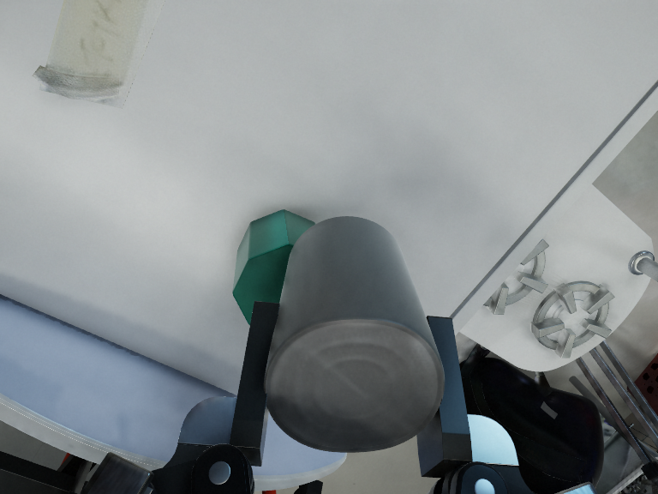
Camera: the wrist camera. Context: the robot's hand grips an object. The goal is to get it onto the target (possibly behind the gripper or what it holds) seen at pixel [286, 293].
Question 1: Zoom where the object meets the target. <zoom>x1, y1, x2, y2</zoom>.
<zoom>200, 120, 530, 450</zoom>
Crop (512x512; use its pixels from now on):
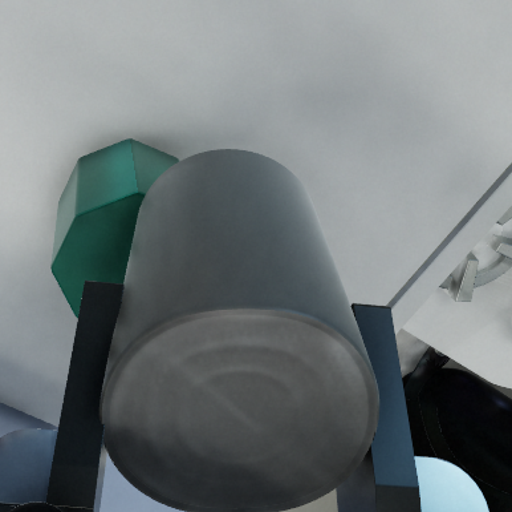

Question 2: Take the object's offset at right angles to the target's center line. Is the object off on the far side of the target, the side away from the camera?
No

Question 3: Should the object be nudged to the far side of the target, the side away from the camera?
Yes

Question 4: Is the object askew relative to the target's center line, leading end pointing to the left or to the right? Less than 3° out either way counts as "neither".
right

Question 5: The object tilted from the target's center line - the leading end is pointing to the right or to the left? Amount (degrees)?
right, 9°

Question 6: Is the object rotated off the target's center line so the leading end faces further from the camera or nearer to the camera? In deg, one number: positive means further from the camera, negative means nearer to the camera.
0
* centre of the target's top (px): [135, 268]
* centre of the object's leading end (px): [226, 231]
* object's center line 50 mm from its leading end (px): [235, 372]
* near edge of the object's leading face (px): [209, 149]
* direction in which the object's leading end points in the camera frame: [0.00, -0.43, 0.90]
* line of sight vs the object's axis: 29°
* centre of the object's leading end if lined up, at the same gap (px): [136, 276]
